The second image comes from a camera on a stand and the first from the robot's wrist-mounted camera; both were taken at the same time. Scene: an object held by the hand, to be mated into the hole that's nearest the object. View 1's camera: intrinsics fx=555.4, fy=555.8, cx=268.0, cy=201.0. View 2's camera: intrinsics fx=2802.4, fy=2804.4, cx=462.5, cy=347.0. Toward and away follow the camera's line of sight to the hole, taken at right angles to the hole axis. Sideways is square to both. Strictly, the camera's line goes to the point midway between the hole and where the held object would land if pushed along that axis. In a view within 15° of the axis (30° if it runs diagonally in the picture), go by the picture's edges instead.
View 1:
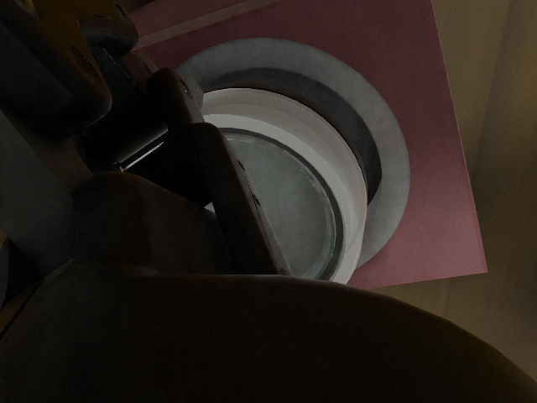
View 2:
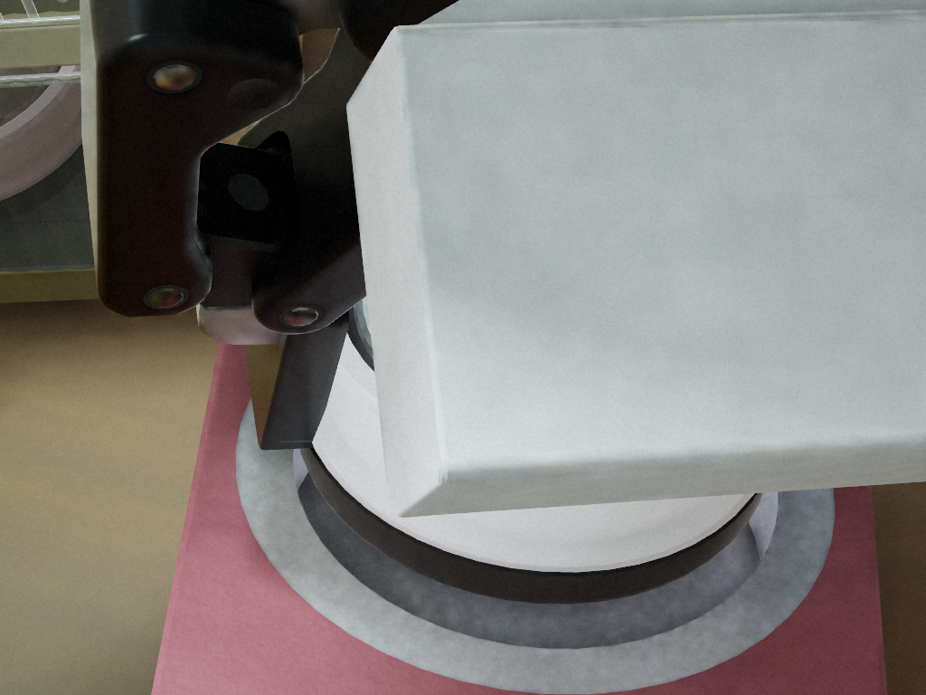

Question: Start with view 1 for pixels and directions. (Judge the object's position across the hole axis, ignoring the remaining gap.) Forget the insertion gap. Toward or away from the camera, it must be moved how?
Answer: Toward the camera

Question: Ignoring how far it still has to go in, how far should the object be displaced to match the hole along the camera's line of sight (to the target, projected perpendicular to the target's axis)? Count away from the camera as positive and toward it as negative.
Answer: -3 mm

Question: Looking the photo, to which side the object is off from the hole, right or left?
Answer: Left

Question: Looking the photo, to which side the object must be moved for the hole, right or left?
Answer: Right
